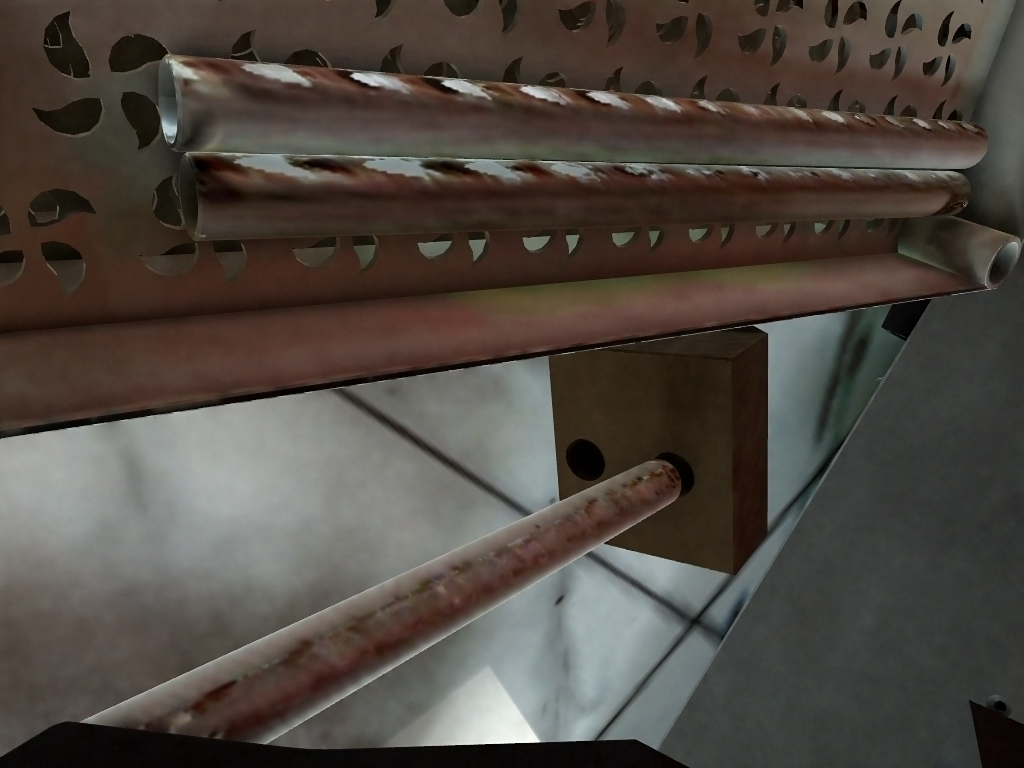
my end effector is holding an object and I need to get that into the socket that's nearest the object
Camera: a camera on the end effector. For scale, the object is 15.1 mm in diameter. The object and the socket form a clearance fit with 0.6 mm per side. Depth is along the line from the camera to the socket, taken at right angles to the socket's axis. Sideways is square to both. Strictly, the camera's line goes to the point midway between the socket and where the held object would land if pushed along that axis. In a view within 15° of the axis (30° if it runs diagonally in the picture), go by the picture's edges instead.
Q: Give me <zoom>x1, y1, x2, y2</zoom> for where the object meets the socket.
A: <zoom>580, 410, 760, 590</zoom>
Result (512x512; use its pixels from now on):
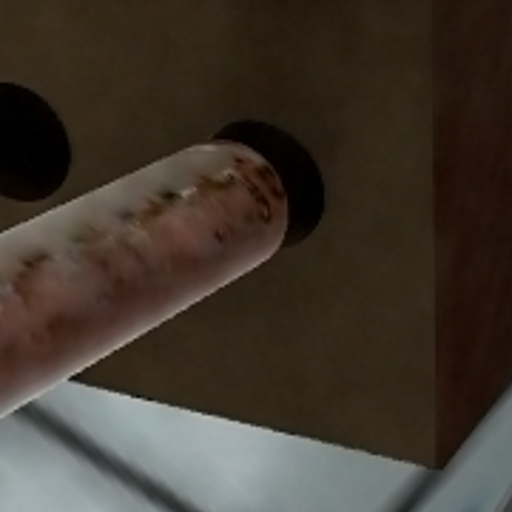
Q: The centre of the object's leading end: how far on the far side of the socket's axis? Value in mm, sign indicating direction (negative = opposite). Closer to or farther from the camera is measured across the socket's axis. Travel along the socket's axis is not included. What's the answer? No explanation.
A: -4
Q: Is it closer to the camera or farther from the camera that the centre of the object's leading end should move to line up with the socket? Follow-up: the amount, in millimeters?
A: farther, 4 mm
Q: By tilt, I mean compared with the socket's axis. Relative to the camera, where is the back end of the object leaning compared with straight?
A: Toward the camera
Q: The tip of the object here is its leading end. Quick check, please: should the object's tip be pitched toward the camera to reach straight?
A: Yes
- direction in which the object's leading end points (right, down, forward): [0.56, -0.12, 0.82]
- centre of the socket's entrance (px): [259, 185]
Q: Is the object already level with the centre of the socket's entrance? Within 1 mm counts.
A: no
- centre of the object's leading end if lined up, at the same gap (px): [212, 226]
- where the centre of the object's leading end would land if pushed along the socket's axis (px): [274, 163]
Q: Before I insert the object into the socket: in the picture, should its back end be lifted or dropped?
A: Dropped
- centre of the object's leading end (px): [226, 204]
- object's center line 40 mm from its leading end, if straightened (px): [53, 353]
